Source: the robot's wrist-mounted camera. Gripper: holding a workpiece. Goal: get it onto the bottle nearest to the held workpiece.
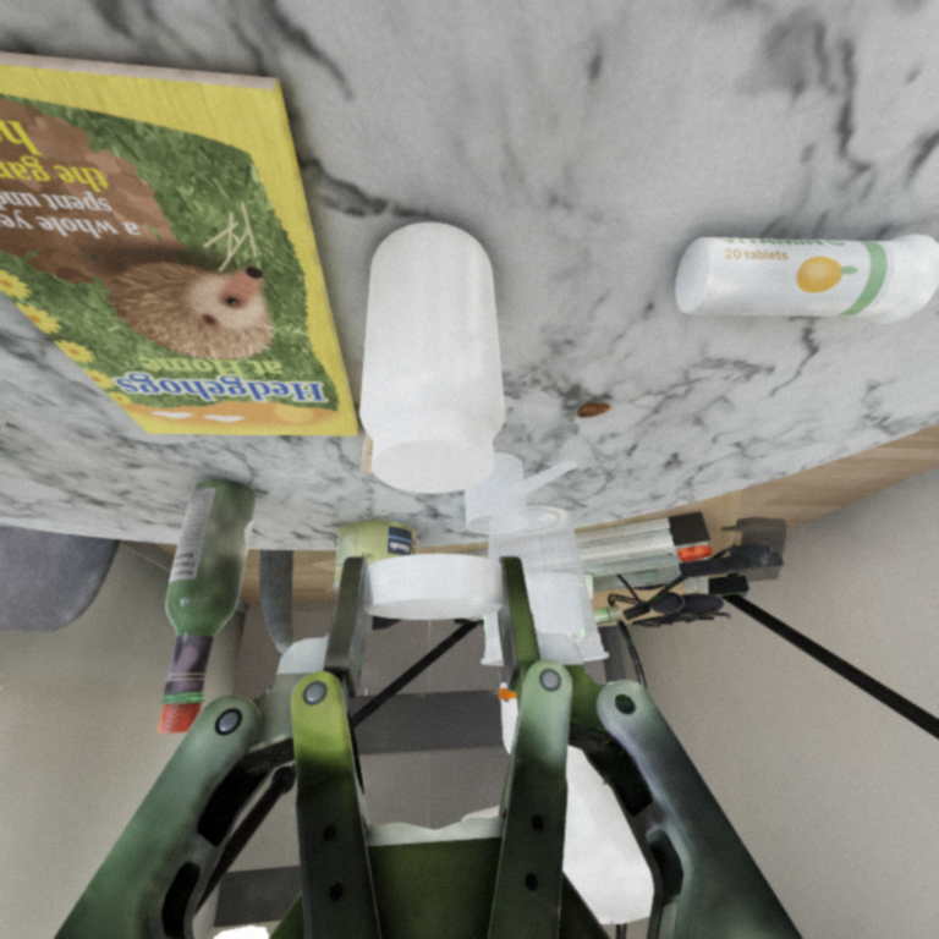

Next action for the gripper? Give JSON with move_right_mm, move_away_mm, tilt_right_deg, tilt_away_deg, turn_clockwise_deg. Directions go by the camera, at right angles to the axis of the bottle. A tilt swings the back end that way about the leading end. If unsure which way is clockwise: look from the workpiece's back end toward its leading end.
{"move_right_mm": -0.2, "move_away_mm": -16.6, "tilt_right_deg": 0, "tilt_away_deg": -1, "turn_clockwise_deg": 0}

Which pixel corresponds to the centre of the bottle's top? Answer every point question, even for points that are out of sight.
(433, 469)

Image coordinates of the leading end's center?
(435, 571)

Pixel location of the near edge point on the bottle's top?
(433, 438)

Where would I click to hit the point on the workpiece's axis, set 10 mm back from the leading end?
(435, 601)

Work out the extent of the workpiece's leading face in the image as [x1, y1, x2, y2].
[364, 553, 503, 584]

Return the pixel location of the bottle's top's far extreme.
(433, 493)

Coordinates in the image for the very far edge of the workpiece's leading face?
(435, 584)

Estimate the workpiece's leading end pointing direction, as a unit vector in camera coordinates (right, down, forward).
[-0.03, -0.91, 0.42]

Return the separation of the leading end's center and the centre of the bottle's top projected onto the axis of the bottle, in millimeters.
30.5 mm

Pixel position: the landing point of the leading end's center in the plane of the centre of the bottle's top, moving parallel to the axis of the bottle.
(434, 489)
